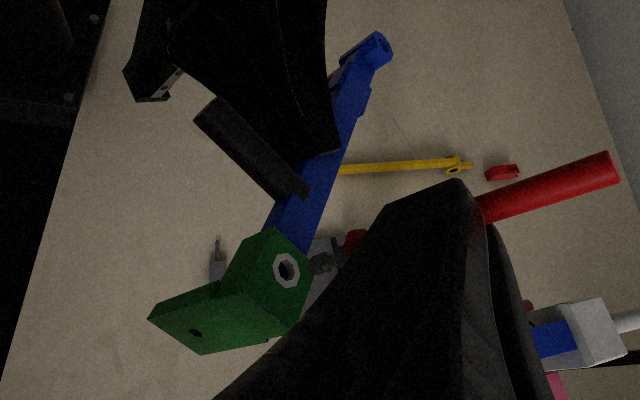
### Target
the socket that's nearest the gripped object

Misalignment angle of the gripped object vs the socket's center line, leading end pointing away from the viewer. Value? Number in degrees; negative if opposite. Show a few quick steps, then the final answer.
If it were straight, the gripped object would be seen about 47° from end-on
It's seen about 47° from end-on
Its rear end leans 47 - 47 = 0°
Answer: 0

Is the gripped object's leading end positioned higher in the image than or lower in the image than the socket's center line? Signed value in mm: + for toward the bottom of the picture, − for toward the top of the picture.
1.5

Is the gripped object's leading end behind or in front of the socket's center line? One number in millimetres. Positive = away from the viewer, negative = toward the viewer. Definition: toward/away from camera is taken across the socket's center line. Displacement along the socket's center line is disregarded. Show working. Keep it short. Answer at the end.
Leading end at (308, 268), socket at (286, 270)
Gap along the axis ≈ 13.1 mm
Pushed straight in, it lands at (279, 277)
Its miss has a component of 9.1 px toward the viewer
Scale that way ≈ 2.31 px/mm
Offset = 9.1 / 2.31 = 3.9 mm
Answer: -3.9

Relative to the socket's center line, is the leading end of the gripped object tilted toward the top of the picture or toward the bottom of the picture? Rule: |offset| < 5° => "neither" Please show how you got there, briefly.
Leading end at (308, 268)
50 mm back along its center line: (468, 214)
If it were straight, that would be at (468, 215)
The difference has a component of 1.0 px toward the top of the picture
At about 4.62 px/mm, that's 1.0 / 4.62 = 0.2 mm
Its rear end leans asin(0.2 / 50) = 0° that way
Answer: neither
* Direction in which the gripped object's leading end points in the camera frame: [-0.72, 0.33, 0.61]
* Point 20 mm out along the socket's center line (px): (332, 254)
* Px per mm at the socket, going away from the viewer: 2.3
